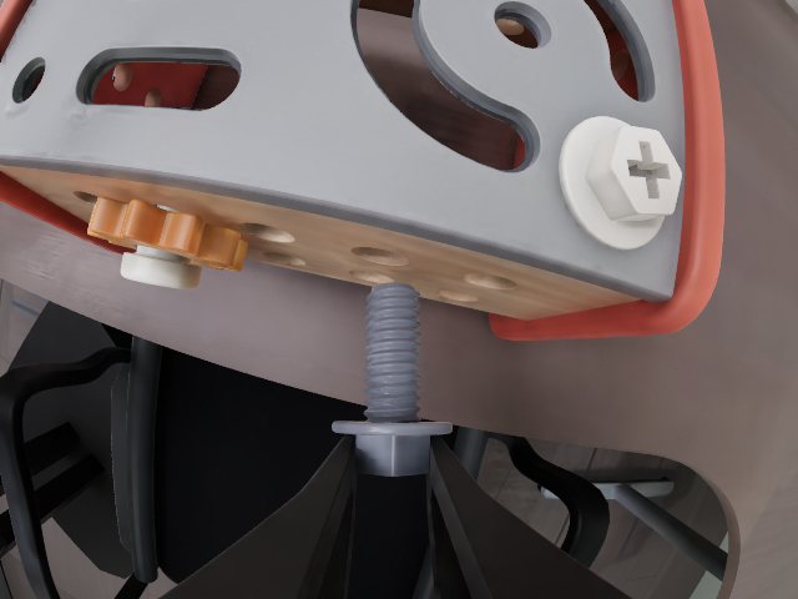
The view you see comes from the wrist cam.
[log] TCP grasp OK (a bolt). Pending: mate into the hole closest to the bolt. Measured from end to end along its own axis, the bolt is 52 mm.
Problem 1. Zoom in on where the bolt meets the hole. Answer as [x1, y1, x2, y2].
[270, 170, 610, 510]
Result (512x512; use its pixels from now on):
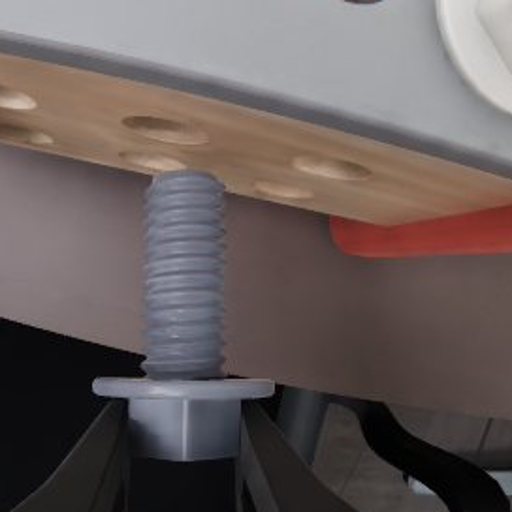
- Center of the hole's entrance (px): x=164, y=130
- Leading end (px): x=188, y=179
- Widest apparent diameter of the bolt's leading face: 73 px
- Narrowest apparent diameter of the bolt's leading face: 24 px
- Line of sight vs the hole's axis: 76 degrees
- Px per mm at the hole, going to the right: 5.1
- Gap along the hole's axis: 8.5 mm
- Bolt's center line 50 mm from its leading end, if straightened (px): x=138, y=429
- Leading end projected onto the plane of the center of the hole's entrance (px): x=196, y=138
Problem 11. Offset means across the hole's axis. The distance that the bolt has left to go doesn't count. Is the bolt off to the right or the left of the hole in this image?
The right
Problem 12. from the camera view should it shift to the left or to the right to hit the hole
to the left
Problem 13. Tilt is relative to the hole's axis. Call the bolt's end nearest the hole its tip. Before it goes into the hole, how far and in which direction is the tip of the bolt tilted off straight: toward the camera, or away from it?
10° away from the camera
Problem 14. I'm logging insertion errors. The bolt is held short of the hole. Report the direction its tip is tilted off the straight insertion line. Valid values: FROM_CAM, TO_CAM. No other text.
FROM_CAM
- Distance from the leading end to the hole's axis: 6.5 mm
